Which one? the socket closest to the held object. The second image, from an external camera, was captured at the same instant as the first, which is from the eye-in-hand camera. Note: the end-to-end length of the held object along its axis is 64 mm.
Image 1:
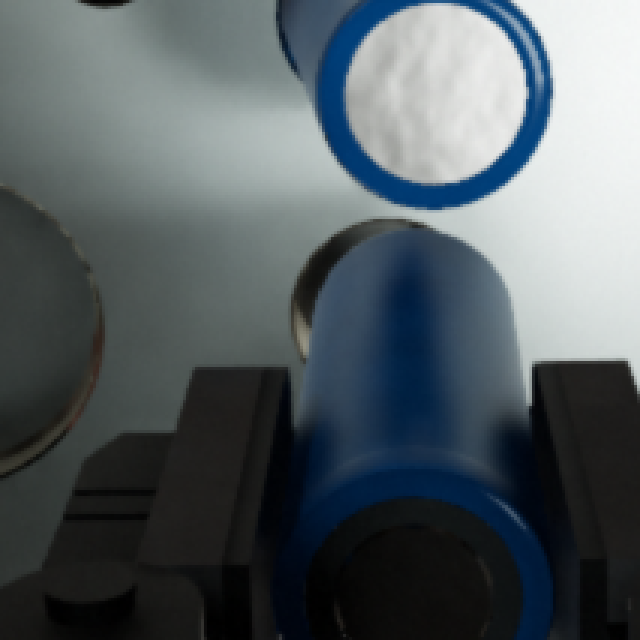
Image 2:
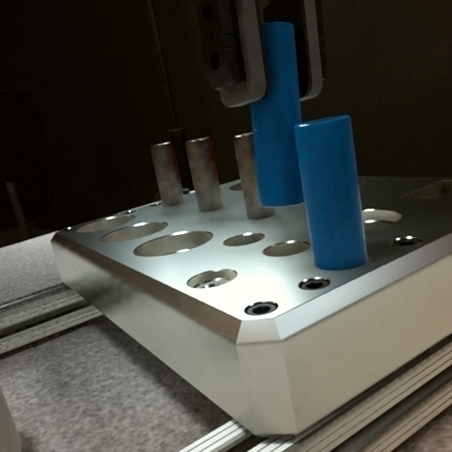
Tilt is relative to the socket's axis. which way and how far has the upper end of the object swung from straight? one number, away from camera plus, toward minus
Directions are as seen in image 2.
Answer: +4.9°
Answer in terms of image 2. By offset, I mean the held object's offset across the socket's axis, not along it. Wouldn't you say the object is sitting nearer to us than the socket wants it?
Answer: Yes
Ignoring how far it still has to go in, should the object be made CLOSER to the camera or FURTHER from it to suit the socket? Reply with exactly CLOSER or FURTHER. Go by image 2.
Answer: FURTHER
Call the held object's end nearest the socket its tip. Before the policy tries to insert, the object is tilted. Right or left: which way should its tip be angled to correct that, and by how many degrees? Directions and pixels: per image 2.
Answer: Right, 4.3 degrees
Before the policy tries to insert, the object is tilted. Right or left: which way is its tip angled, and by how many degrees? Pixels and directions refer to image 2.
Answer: Left, 4.3 degrees
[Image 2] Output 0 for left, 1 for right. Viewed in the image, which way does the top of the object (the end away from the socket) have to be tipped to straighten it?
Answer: 0
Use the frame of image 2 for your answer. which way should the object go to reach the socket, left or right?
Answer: left
